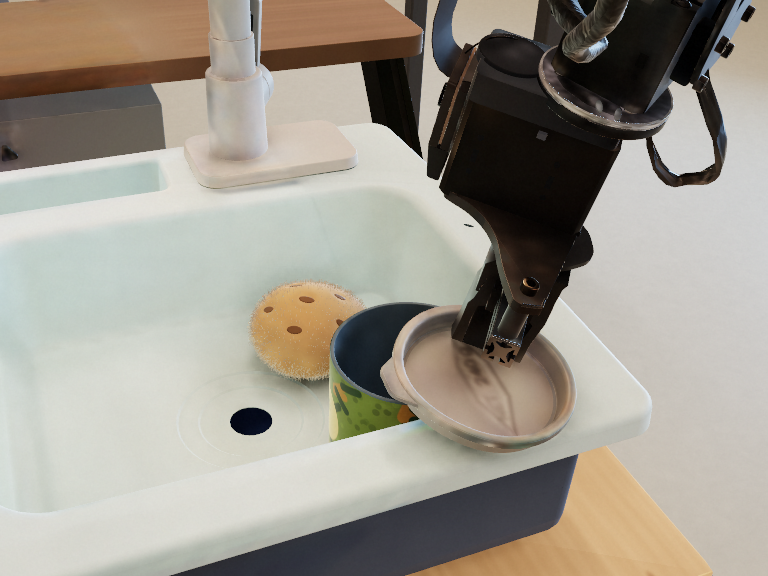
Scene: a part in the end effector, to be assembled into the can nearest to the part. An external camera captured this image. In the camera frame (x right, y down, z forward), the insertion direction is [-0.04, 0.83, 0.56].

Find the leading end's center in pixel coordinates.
(478, 386)
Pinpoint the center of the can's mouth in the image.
(413, 349)
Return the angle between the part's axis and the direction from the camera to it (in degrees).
47°
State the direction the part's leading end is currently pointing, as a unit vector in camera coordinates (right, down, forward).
[-0.23, 0.74, 0.64]
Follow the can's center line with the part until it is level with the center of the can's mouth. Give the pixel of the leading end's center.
(475, 402)
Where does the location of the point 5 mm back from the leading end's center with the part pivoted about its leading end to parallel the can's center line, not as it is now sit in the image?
(479, 375)
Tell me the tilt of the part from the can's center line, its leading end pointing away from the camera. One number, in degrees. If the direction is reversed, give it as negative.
+5
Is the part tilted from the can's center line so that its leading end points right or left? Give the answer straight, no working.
left
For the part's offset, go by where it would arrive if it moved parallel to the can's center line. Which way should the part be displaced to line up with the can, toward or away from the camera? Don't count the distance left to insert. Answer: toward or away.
away
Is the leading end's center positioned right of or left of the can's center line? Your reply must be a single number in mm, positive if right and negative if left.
+24.9
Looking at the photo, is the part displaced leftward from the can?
No
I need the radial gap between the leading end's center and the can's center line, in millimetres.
36.2 mm
